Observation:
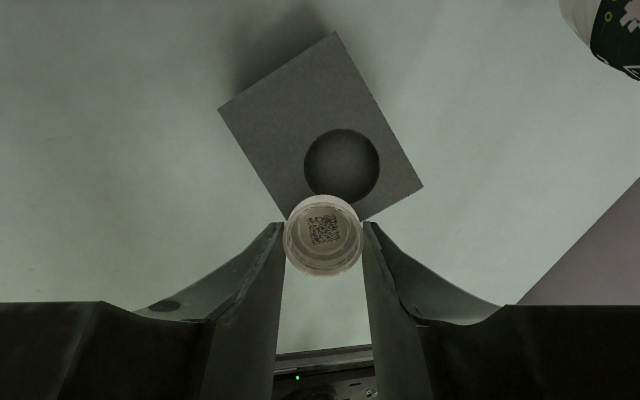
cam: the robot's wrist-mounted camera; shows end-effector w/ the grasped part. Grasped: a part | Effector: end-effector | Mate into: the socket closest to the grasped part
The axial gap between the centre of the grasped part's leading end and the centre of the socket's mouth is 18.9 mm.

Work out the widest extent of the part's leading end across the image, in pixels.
72
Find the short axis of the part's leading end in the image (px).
67
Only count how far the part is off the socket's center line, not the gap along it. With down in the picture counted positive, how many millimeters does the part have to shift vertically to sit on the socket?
-23 mm
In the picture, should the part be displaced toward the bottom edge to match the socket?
No
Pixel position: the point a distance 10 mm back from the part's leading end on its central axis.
[323, 237]
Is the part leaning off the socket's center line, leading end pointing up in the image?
Yes
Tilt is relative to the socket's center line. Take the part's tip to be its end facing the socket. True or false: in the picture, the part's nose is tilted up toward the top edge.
True
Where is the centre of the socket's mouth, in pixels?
[341, 167]
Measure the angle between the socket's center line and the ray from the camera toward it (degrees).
7
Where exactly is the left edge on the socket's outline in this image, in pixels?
[303, 167]
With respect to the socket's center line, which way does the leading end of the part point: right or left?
Left
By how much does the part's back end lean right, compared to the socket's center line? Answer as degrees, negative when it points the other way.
3
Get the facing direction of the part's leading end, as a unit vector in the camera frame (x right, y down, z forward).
[0.03, -0.26, 0.96]
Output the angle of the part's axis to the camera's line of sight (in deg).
20
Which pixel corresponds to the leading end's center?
[323, 228]
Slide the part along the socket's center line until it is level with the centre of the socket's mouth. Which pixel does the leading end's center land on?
[326, 217]
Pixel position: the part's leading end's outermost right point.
[359, 228]
